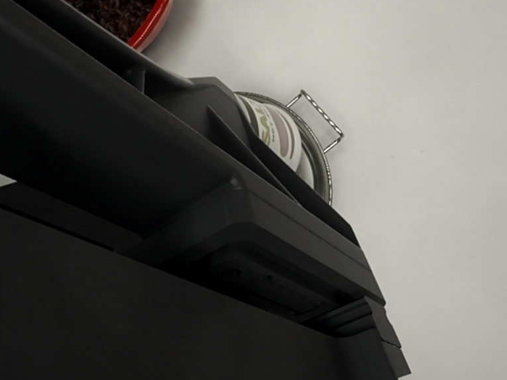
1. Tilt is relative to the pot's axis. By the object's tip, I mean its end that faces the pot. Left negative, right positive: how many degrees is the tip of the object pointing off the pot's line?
15°
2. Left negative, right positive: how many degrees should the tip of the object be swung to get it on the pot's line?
-15°
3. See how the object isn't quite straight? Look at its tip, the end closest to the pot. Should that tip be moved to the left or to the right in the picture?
Left
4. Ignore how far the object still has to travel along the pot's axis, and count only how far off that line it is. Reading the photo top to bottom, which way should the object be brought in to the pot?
Toward the bottom
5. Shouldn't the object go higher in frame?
No
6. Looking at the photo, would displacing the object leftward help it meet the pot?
Yes
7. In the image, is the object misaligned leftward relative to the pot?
No
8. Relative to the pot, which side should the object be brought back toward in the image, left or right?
Left
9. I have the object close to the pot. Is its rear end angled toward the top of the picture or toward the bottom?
Top
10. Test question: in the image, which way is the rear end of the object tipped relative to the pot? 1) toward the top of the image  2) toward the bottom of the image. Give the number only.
1
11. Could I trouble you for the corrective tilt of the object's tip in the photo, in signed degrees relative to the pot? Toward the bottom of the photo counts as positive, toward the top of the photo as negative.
-6°
